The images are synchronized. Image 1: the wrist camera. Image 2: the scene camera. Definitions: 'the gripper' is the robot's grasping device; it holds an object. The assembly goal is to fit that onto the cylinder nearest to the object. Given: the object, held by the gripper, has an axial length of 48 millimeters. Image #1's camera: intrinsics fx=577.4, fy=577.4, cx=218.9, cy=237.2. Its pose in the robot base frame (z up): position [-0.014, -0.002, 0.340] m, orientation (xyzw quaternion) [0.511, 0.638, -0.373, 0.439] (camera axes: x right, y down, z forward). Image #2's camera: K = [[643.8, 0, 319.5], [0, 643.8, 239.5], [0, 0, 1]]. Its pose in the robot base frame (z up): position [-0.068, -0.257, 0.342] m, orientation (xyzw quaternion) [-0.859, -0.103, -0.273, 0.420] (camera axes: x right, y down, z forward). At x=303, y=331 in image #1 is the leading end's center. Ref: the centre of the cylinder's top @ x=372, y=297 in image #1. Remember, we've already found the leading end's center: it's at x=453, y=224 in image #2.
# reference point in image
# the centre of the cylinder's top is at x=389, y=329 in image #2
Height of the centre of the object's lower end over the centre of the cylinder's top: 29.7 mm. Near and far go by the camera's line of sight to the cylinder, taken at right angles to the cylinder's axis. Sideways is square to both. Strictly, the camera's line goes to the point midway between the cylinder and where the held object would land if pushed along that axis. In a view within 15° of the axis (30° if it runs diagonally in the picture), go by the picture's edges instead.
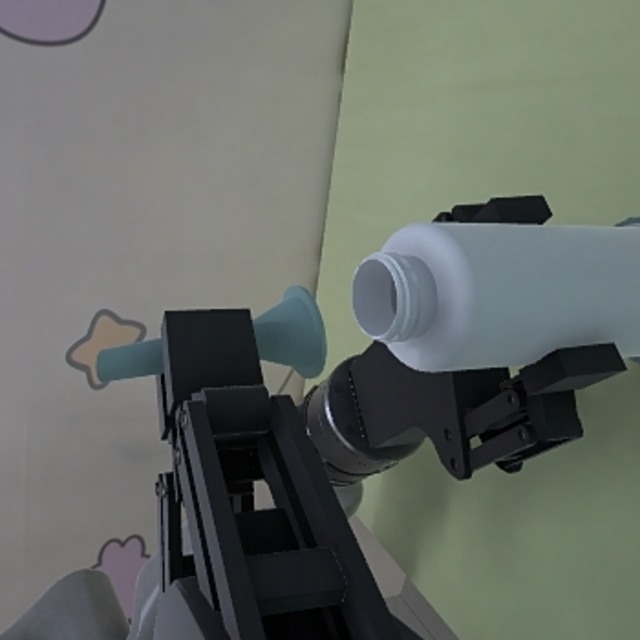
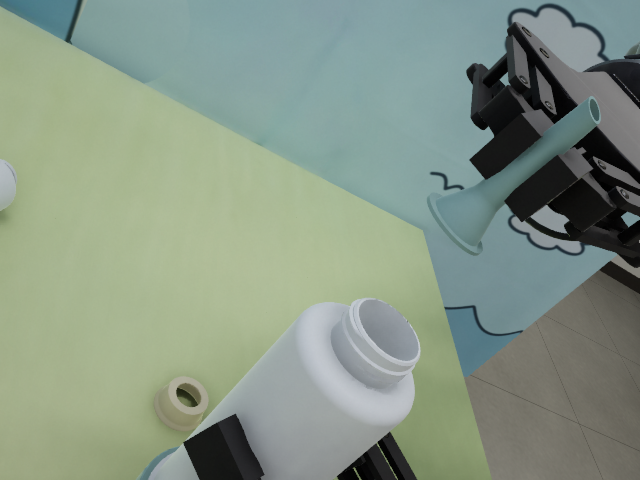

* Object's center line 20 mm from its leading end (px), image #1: x=222, y=345
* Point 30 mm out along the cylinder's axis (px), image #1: x=274, y=298
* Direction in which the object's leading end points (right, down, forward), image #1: [0.95, -0.10, 0.31]
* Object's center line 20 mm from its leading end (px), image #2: x=510, y=178
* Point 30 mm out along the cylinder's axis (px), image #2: x=460, y=259
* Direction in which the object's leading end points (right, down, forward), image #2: [-0.66, 0.60, 0.44]
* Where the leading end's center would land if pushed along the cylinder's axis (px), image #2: x=389, y=291
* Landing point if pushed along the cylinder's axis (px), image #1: x=409, y=328

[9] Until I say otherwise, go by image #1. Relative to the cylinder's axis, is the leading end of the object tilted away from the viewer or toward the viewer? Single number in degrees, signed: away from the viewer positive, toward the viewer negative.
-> -3

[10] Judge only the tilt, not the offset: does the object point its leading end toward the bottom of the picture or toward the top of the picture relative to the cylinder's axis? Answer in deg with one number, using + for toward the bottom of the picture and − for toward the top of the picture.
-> -7

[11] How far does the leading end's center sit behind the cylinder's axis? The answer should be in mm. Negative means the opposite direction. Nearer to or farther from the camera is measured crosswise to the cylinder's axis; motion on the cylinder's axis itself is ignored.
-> -15.1

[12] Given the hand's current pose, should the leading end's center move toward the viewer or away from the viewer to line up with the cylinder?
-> Away

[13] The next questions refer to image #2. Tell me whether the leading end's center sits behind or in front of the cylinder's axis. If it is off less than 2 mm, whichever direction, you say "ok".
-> Behind

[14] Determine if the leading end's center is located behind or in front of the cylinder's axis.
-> Behind
